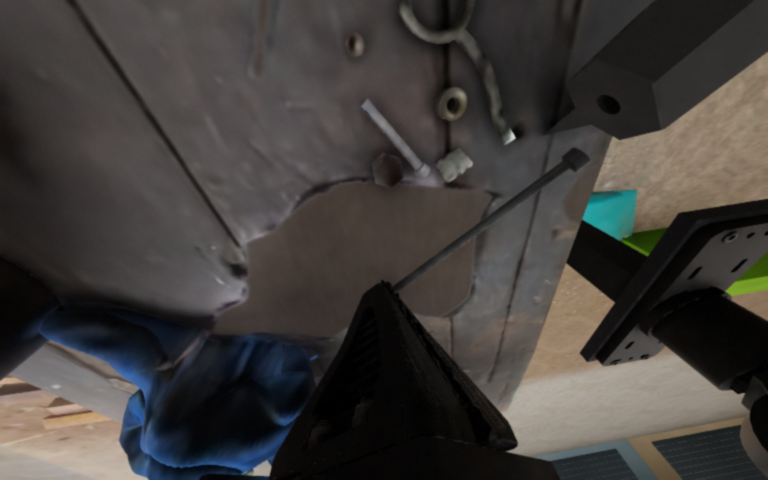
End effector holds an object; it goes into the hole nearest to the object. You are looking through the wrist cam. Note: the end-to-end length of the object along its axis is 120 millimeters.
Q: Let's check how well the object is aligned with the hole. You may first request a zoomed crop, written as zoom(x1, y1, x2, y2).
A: zoom(490, 10, 750, 270)
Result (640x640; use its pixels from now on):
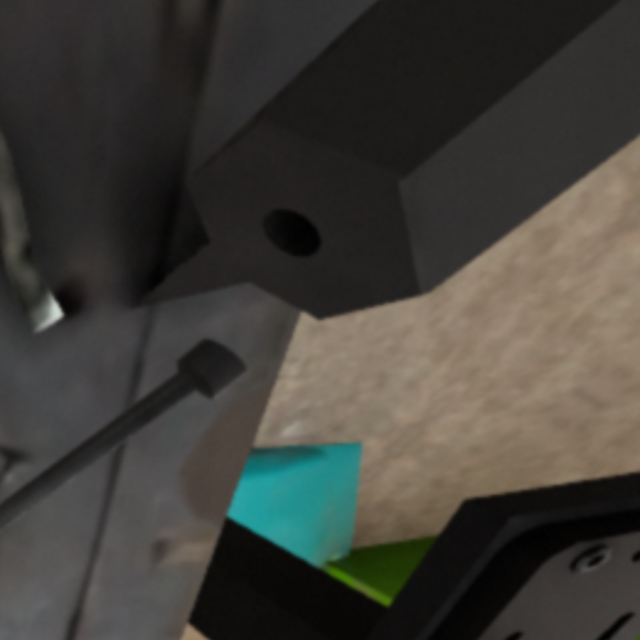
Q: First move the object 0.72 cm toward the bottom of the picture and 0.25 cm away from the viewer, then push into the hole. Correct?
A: No. That move goes the wrong way. Swing the object's back end 3 degrees toward the bottom of the picture and 3 degrees toward the viewer, pivoting on its leading end. Move the object 0.72 cm toward the top of the picture and 0.25 cm away from the viewer. Then slide it straight in.
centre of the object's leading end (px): [225, 354]
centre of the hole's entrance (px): [290, 233]
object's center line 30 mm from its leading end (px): [38, 493]
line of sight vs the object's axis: 72 degrees
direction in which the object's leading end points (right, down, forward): [0.68, -0.61, -0.41]
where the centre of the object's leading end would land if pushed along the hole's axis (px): [345, 257]
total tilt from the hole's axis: 4 degrees
